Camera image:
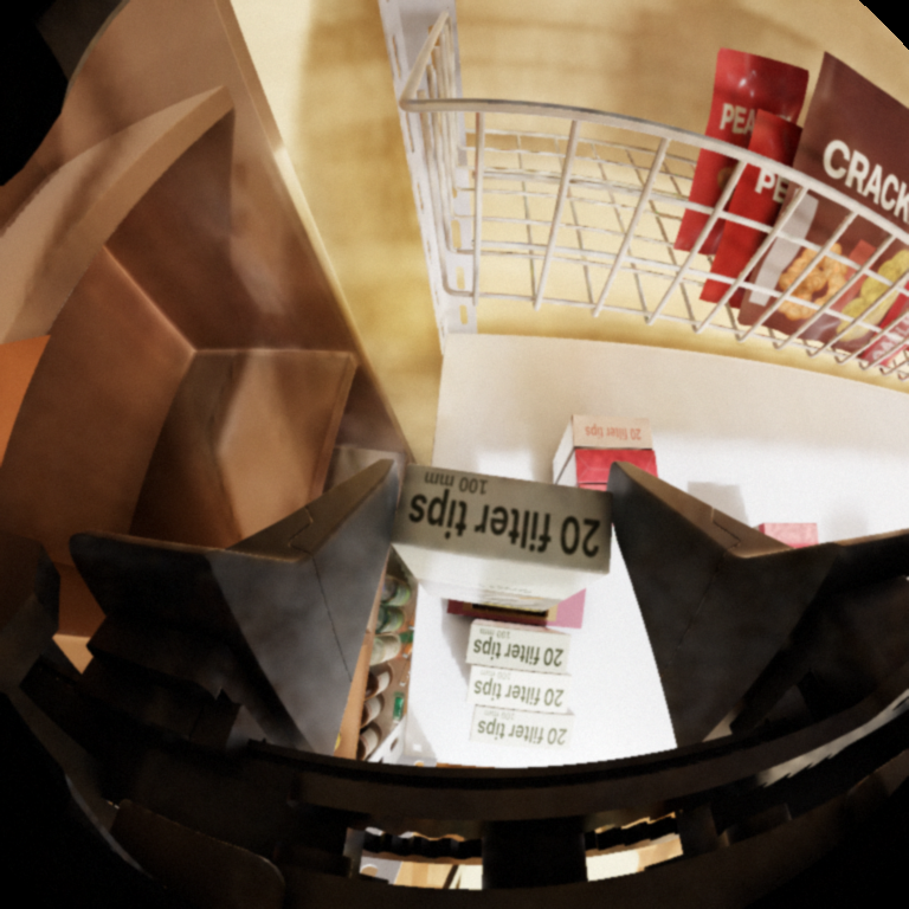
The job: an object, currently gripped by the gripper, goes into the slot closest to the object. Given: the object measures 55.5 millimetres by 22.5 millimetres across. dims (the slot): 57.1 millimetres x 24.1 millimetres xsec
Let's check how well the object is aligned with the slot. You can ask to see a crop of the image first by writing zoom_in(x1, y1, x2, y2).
zoom_in(380, 460, 590, 670)
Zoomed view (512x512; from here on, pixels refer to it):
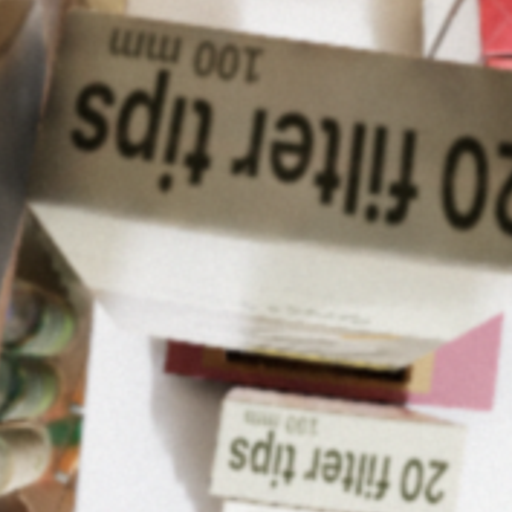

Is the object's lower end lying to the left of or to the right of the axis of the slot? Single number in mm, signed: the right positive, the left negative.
-17.5

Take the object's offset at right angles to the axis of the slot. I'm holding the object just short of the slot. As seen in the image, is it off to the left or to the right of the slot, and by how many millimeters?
To the left, 17.5 mm

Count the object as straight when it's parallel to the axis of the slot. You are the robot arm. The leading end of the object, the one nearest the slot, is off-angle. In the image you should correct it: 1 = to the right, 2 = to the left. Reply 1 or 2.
1

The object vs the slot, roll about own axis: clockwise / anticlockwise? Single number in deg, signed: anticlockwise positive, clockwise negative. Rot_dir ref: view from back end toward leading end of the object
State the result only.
-1

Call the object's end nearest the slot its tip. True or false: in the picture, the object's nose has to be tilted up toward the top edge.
True

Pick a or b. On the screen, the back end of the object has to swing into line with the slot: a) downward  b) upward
a

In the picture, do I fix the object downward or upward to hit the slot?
Fix it downward in the picture.
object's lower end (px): [266, 297]
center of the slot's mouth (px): [322, 333]
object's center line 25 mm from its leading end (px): [272, 274]
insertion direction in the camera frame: [0.07, 0.36, 0.93]
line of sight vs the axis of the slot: 4°

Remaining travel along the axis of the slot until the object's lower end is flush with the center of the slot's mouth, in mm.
Unclear when looking along the axis: roughly 101 to 133 mm. A look from the side would settle it.
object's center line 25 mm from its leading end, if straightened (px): [266, 288]
